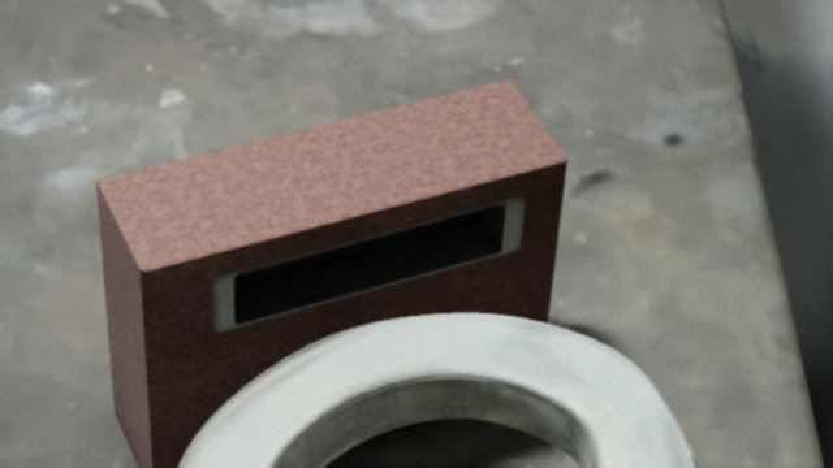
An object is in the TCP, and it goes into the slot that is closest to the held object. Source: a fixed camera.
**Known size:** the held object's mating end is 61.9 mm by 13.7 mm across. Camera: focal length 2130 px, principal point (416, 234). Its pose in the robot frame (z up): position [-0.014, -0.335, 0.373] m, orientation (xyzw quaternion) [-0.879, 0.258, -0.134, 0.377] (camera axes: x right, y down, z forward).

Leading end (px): (328, 357)
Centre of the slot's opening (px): (372, 263)
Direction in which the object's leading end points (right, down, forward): [-0.40, -0.64, 0.65]
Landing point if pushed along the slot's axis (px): (277, 267)
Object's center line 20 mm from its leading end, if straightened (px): (366, 427)
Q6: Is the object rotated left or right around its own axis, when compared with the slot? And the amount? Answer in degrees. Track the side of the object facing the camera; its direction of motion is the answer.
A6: Left, 10°
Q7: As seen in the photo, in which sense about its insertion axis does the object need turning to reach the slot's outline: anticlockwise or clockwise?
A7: clockwise
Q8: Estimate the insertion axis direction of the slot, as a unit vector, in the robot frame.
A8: [0.17, 0.98, 0.00]
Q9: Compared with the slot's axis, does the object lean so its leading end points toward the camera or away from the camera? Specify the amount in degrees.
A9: Toward, 1°
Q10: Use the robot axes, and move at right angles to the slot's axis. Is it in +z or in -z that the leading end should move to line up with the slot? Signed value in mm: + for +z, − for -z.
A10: -6.5
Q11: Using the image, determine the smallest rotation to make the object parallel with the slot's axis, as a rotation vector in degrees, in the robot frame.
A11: [-1, 0, 0]
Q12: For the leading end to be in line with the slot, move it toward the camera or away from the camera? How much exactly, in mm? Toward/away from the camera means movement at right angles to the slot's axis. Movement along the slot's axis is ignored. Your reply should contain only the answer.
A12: Away, 14.1 mm
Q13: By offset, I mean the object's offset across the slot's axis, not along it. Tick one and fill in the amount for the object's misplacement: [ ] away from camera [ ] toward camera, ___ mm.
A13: Toward camera, 14.1 mm
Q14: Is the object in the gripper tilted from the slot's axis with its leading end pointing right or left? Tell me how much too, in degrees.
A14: 0°
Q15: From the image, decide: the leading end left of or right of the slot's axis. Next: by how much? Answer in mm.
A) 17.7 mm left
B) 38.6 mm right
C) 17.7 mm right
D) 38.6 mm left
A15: A
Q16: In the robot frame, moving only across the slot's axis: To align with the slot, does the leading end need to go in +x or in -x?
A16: +x
